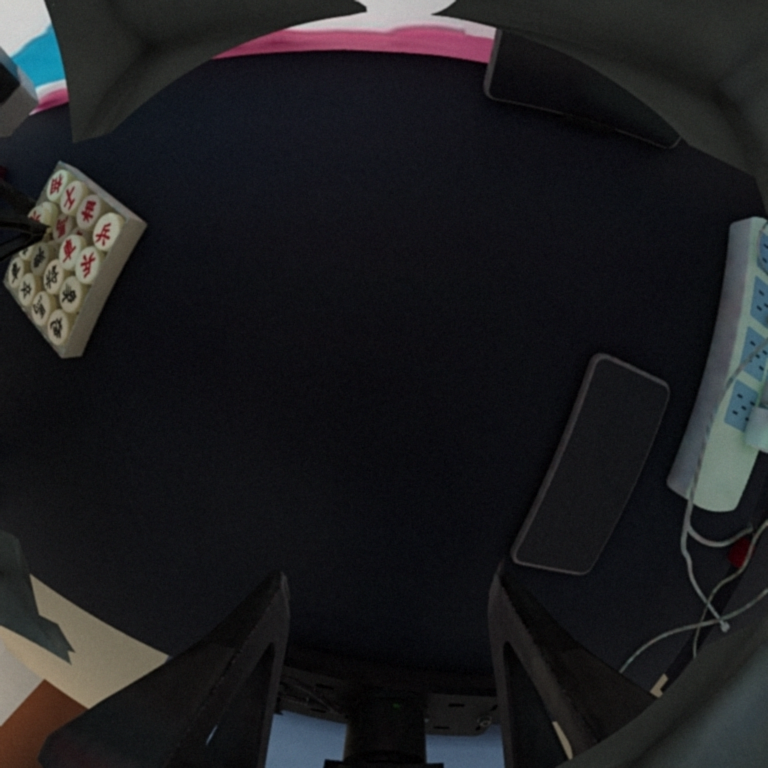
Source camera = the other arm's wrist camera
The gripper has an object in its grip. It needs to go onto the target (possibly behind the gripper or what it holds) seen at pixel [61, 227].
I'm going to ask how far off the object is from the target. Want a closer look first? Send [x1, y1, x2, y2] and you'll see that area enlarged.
[0, 190, 100, 290]
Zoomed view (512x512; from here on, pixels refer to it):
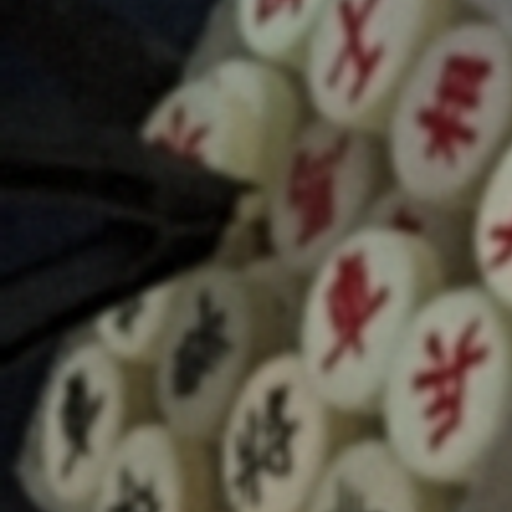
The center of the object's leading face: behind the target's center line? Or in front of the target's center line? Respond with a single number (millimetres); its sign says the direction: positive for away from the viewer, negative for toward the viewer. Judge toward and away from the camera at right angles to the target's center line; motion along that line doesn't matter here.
2
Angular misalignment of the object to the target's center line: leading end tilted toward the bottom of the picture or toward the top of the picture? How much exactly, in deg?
0°
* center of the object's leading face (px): (213, 178)
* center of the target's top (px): (316, 190)
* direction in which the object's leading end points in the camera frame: [0.02, -0.14, 0.99]
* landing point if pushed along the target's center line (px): (306, 202)
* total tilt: 1°
